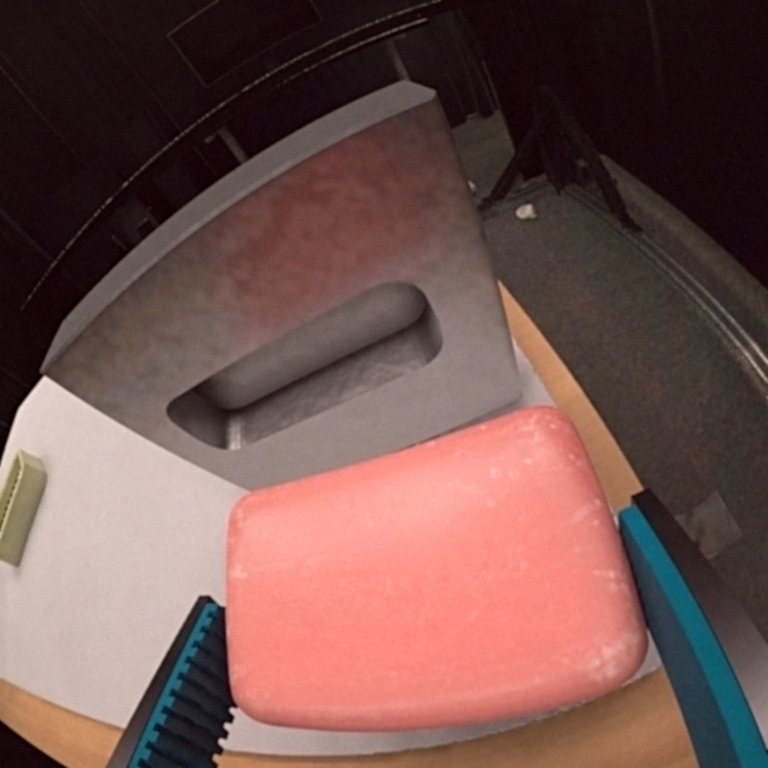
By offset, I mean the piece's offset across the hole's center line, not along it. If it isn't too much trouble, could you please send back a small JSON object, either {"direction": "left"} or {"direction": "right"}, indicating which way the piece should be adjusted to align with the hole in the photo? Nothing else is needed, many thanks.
{"direction": "left"}
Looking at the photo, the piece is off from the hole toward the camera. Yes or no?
Yes
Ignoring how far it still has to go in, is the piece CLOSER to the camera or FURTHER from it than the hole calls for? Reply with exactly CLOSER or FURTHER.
CLOSER
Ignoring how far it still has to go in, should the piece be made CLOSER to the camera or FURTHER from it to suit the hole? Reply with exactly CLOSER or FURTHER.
FURTHER
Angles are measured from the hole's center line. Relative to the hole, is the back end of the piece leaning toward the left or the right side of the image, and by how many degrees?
Toward the left side, 5.0 degrees
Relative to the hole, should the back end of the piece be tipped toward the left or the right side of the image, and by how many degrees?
Toward the right side, 5.0 degrees
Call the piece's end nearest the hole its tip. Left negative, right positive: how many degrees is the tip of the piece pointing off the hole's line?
5.0°
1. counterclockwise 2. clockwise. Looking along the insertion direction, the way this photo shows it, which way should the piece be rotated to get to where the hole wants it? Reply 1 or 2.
1
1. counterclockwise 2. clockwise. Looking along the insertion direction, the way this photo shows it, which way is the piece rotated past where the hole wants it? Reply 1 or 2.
2
